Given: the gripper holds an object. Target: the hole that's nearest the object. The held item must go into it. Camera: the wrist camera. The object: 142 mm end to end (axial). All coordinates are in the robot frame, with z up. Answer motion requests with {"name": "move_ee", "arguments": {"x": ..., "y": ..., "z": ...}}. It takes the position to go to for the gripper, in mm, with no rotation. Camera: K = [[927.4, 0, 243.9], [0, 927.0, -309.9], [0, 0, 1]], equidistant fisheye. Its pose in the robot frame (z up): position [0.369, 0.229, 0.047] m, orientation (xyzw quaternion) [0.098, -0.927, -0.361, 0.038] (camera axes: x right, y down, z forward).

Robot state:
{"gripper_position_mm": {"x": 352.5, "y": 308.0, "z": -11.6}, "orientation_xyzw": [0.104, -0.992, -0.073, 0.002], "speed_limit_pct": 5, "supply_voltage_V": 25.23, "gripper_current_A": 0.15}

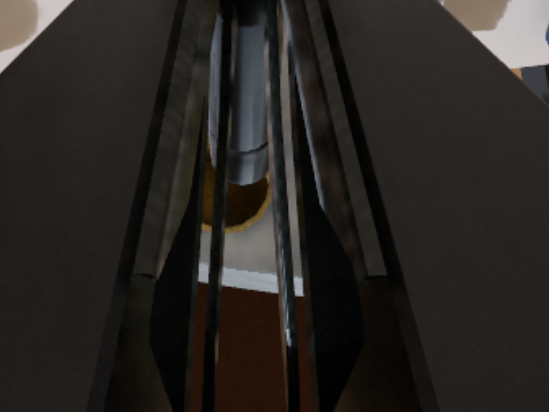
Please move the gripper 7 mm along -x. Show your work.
Now at {"x": 352.5, "y": 308.0, "z": -11.6}
Move by {"x": -7.0, "y": 0.0, "z": 0.0}
x: 352.5 - 7.0 = 345.5
y: 308.0 + 0.0 = 308.0
z: -11.6 + 0.0 = -11.6
Answer: {"name": "move_ee", "arguments": {"x": 345.5, "y": 308.0, "z": -11.6}}

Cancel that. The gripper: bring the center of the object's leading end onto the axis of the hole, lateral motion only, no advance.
{"name": "move_ee", "arguments": {"x": 355.8, "y": 308.9, "z": -9.1}}

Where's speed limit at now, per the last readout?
5%
